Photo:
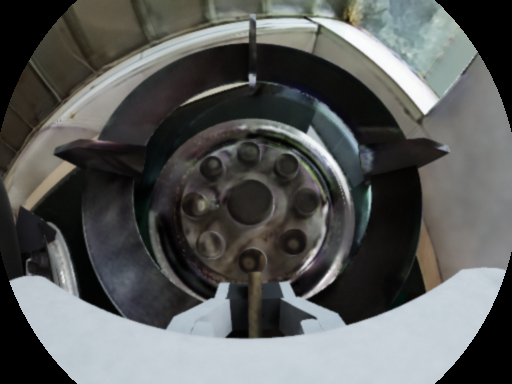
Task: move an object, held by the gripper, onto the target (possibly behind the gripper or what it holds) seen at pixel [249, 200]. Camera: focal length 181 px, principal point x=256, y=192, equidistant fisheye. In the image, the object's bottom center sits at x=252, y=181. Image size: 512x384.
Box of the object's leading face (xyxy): [126, 82, 377, 330]
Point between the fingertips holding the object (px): x=254, y=293
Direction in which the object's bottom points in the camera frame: [-0.02, 0.28, 0.96]
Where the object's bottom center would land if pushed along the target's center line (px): x=252, y=191
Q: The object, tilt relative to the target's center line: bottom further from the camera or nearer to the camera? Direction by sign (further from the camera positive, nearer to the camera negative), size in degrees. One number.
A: 2
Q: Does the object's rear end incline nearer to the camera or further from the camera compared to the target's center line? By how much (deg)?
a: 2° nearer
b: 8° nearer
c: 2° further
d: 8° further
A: a
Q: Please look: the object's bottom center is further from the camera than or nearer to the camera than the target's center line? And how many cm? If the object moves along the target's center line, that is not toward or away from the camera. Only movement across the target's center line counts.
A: 0.81 cm further
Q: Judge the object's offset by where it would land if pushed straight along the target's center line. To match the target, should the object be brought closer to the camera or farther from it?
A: Closer
